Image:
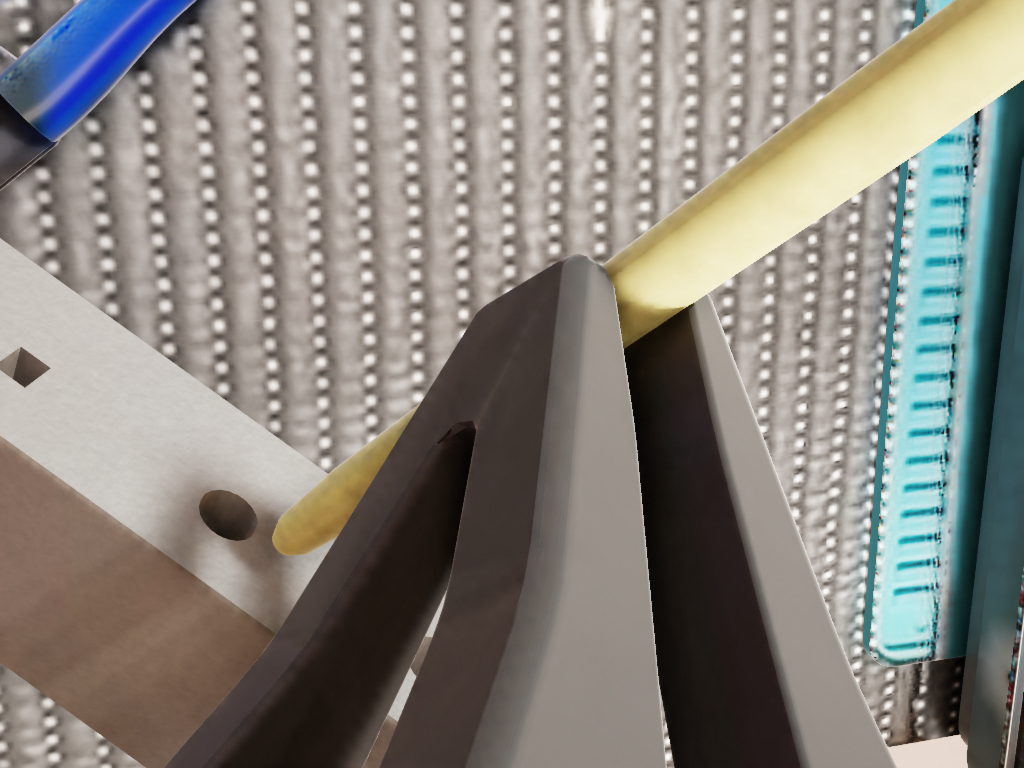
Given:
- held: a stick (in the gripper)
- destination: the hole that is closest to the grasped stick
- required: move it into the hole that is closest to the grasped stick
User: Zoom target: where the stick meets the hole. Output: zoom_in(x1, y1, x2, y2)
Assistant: zoom_in(100, 380, 430, 710)
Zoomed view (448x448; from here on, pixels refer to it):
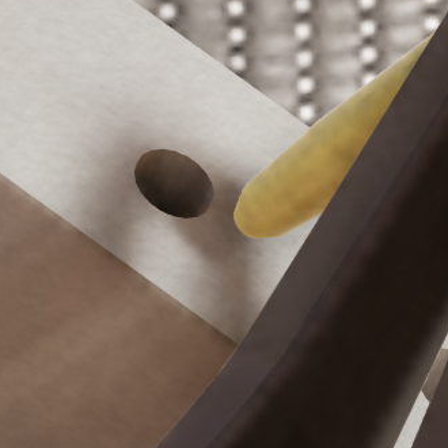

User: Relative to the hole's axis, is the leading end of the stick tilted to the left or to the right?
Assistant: Left

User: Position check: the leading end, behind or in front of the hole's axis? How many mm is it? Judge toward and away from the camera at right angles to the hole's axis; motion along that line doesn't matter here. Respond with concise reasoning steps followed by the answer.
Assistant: Leading end at (249, 221), hole at (174, 183)
Gap along the axis ≈ 6.3 mm
Pushed straight in, it lands at (226, 259)
Its miss has a component of 44.7 px toward the viewer
Scale that way ≈ 9.66 px/mm
Offset = 44.7 / 9.66 = 4.6 mm
Answer: 4.6 mm in front

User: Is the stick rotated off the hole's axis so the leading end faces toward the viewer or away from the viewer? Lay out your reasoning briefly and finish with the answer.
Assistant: Leading end at (249, 221)
10 mm back along its center line: (307, 179)
If it were straight, that would be at (289, 154)
The difference has a component of 11.4 px toward the viewer
At about 10.04 px/mm, that's 11.4 / 10.04 = 1.1 mm
Its tail end leans asin(1.1 / 10) = 6° that way, so its leading end points away from the viewer
Answer: Away

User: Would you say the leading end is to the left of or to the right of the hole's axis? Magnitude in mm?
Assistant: 7.1 mm right

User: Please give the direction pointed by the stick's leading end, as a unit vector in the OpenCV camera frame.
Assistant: [-0.59, 0.42, 0.69]

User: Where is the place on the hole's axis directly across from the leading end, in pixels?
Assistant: (195, 142)
